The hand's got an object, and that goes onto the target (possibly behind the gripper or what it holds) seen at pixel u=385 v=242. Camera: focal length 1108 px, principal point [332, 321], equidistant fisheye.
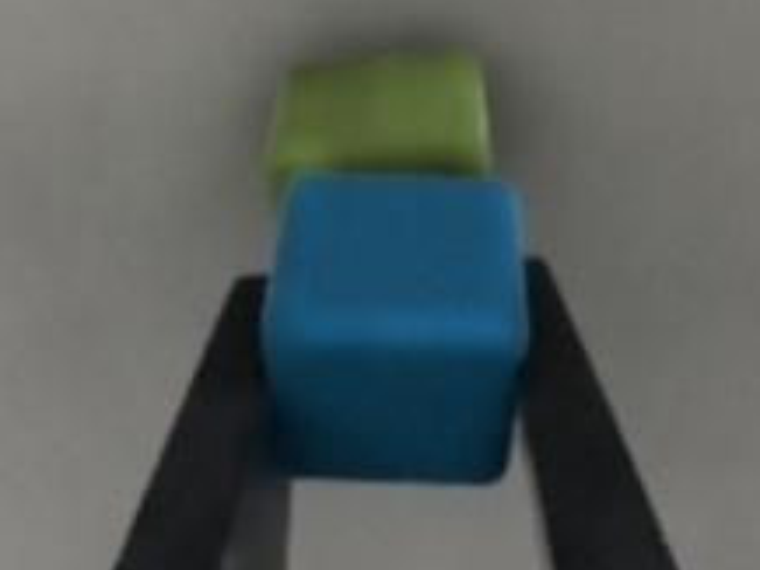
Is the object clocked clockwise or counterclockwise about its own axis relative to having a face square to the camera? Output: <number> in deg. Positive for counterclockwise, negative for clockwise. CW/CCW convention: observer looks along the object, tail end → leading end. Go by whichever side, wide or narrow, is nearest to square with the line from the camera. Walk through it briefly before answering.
Across its leading end, its midline runs from [294, 249] to [506, 255]
Square to the camera, that would run from [294, 247] to [506, 257]
So it's rolled about 1° counterclockwise
=> 1
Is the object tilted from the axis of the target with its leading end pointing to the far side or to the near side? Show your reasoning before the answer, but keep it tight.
If it were straight, the object would be seen about 37° from end-on
It's seen about 41° from end-on
Its tail end leans 41 - 37 = 4° to the far side, so its leading end points to the near side
=> Near side
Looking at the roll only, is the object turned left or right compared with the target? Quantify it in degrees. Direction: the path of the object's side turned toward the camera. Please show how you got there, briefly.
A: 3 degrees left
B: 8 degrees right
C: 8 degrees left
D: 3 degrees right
Across its leading end, its midline runs from [294, 249] to [506, 255]
Matched to the target, that would run from [295, 260] to [506, 244]
So it's rolled about 8° right
=> B
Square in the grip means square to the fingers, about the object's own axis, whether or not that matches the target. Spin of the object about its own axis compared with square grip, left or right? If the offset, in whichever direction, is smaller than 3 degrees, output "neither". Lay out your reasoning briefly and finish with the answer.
Across its leading end, its midline runs from [294, 249] to [506, 255]
Square in the fingers, that would run from [295, 259] to [506, 244]
So it's rolled about 7° right
=> Right
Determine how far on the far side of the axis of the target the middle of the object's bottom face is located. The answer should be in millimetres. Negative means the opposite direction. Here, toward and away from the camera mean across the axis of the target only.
0.4
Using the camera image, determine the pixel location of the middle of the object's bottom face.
[400, 252]
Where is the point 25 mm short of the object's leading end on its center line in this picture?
[392, 408]
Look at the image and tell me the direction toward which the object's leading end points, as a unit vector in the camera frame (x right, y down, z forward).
[0.07, -0.70, 0.71]
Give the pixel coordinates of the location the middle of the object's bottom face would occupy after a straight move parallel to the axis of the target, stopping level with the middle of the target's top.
[400, 246]
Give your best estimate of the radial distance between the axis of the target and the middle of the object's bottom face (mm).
1.9 mm
